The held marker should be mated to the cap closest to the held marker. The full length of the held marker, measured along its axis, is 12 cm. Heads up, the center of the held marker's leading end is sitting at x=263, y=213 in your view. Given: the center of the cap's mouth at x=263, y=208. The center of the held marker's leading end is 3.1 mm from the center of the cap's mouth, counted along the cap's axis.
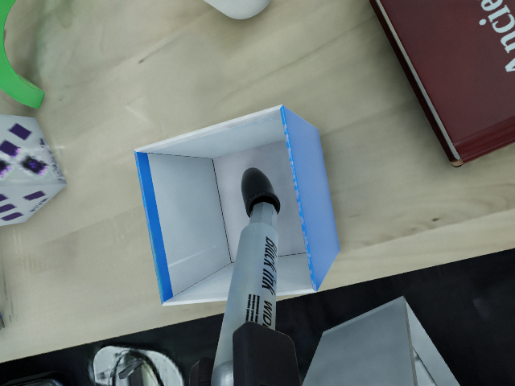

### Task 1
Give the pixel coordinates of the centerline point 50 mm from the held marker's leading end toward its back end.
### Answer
x=258, y=264
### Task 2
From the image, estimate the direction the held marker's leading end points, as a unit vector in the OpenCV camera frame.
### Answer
[0.07, -0.46, 0.89]
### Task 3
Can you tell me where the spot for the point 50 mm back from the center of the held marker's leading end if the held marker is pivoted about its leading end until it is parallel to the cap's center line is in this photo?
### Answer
x=281, y=264
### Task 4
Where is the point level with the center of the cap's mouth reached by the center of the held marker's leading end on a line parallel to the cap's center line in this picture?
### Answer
x=263, y=210
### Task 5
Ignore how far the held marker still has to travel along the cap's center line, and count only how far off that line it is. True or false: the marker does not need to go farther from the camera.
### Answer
True
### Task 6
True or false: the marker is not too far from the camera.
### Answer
False
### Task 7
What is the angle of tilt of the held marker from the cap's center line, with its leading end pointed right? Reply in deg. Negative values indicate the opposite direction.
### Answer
13
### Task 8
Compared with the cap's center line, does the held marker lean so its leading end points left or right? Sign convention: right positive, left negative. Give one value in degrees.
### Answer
13
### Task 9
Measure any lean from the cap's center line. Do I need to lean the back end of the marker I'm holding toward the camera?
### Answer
No.
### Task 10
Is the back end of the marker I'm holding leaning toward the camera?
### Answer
Yes.
